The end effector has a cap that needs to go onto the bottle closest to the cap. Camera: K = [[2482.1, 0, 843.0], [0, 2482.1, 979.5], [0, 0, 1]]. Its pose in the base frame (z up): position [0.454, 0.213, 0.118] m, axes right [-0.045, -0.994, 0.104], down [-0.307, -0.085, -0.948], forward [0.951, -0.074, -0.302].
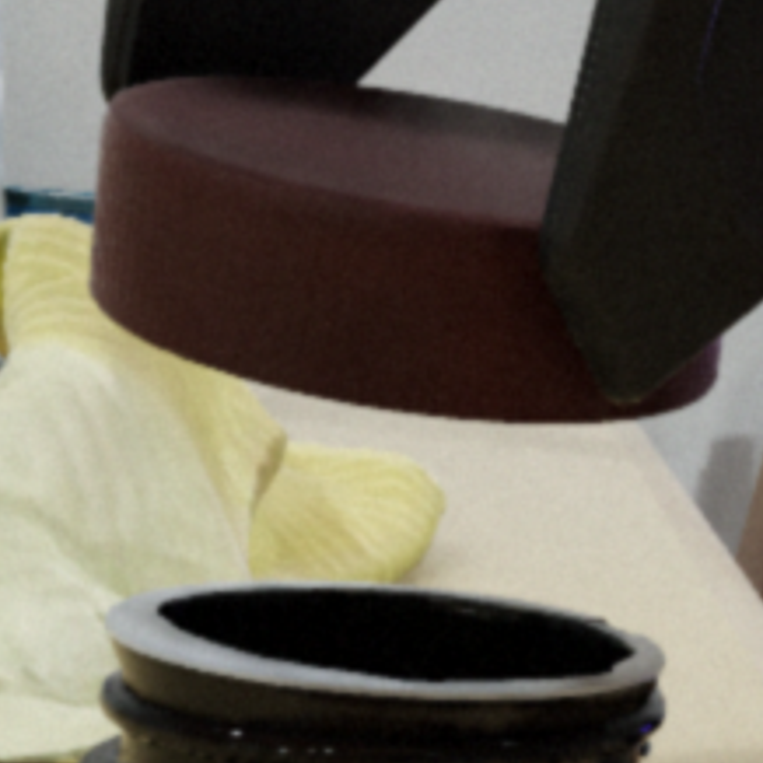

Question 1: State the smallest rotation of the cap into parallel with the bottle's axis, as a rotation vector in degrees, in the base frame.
[-4, 10, 0]
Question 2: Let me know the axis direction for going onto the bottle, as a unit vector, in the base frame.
[0.00, 0.00, -1.00]
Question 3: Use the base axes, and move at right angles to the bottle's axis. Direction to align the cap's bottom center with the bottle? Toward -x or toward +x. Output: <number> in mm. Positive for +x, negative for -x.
-7
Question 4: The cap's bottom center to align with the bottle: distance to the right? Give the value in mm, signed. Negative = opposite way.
0
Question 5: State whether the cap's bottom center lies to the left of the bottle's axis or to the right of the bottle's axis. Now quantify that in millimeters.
0 mm
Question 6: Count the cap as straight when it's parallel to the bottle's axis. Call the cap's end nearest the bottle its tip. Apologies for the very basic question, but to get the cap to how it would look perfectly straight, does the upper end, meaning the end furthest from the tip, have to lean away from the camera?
Yes
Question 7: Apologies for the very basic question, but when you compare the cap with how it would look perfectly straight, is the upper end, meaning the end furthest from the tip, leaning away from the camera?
No
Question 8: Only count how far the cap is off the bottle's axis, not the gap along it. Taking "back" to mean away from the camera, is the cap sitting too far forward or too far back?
too far back
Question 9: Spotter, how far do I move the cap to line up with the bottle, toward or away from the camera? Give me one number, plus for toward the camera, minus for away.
+7 mm
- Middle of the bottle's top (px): (391, 628)
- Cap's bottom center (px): (411, 327)
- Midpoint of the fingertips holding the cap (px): (359, 242)
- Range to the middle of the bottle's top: 16.7 cm
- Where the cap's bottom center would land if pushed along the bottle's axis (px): (397, 610)
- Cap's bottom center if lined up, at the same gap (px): (406, 334)
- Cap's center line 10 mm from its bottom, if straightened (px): (419, 168)
